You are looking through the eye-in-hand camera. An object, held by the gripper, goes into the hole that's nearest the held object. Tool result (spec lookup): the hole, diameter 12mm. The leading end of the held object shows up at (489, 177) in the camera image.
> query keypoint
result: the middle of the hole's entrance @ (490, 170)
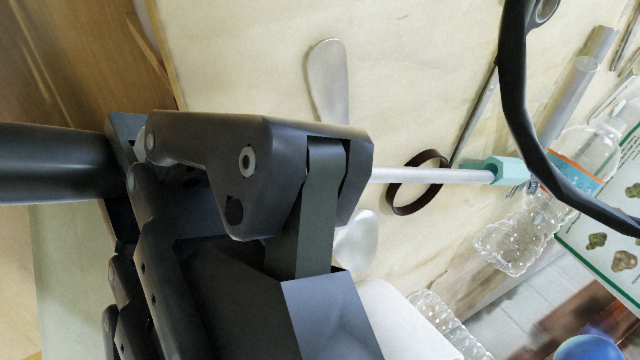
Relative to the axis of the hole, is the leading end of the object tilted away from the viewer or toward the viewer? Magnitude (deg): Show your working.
Leading end at (489, 177)
50 mm back along its center line: (453, 176)
If it were straight, that would be at (454, 176)
The difference has a component of 1.0 px away from the viewer
At about 1.25 px/mm, that's 1.0 / 1.25 = 0.8 mm
Its back end leans asin(0.8 / 50) = 1° that way, so its leading end points toward the viewer
So: toward, 1°
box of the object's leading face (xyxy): [483, 171, 495, 183]
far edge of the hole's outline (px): (483, 170)
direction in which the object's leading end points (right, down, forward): [0.78, 0.01, 0.63]
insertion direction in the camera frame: [0.77, 0.01, 0.64]
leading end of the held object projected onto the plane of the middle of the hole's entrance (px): (490, 177)
